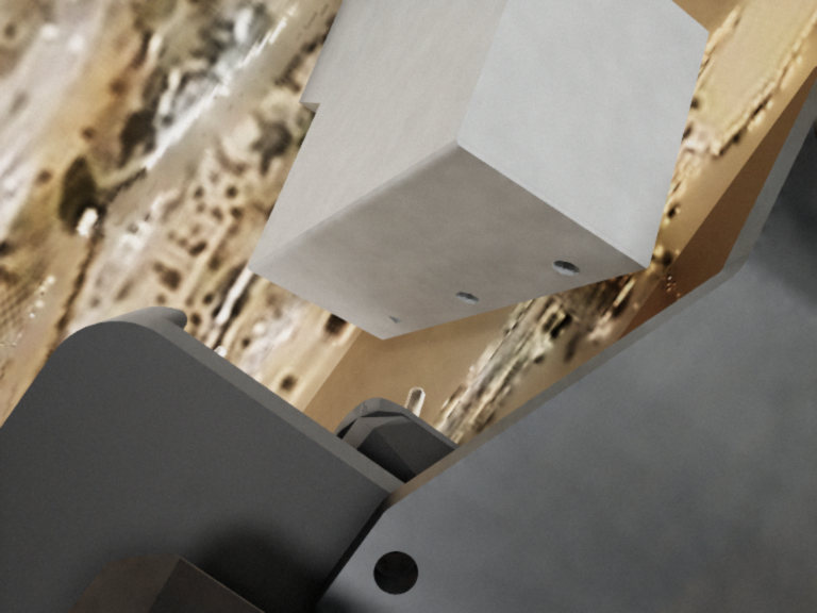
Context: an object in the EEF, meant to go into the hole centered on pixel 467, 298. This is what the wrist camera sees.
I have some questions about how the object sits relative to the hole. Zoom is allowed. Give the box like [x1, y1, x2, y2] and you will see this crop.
[350, 260, 520, 430]
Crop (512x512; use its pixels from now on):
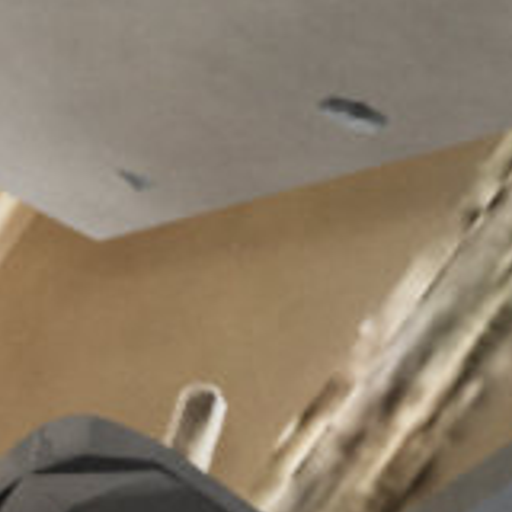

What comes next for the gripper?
Tilt the object's tail end 6° to the far side, pivoting on its leading end. Move the object 3.6 mm right and 17.1 mm to the near side. Then guide it straight in.

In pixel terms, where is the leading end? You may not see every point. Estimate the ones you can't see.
(207, 388)

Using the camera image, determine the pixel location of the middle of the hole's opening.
(354, 115)

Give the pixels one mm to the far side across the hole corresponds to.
5.4

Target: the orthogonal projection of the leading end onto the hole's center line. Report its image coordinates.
(277, 342)

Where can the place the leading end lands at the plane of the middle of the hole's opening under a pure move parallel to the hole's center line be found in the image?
(279, 179)
